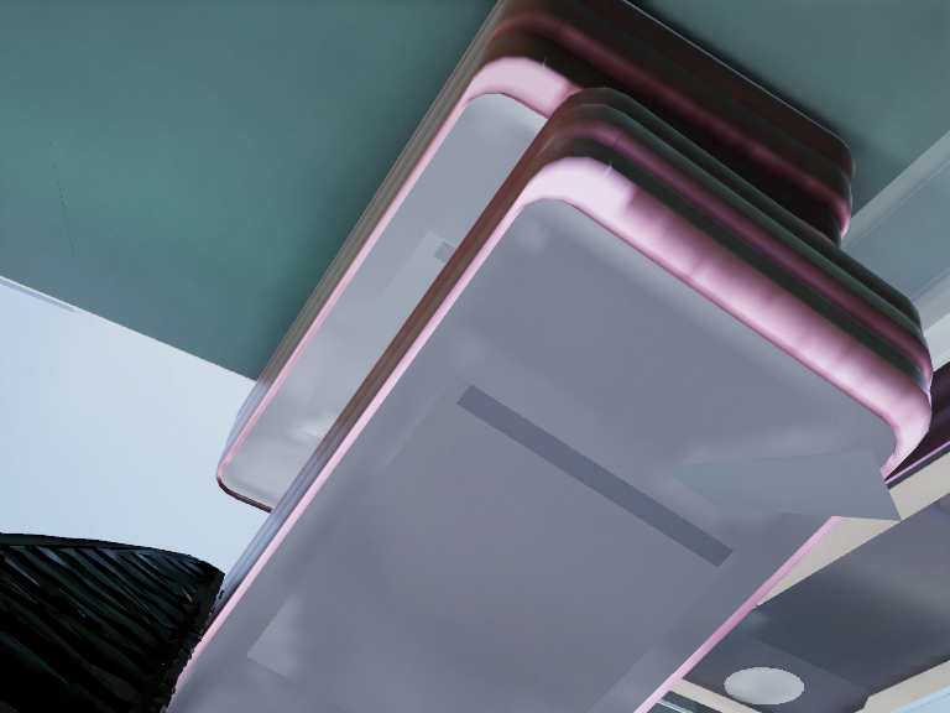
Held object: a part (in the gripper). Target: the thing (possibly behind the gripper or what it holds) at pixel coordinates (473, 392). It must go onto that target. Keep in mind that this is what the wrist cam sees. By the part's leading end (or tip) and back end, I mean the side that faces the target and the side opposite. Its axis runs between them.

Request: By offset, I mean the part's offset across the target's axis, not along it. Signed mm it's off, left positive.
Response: -7.1 mm

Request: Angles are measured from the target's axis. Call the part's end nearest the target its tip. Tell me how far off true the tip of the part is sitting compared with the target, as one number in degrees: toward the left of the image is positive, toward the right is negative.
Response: 2°

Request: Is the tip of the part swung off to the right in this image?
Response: No.

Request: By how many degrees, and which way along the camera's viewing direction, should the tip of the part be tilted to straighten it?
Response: 21° toward the camera

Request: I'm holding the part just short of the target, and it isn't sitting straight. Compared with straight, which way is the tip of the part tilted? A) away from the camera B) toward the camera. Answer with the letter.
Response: A
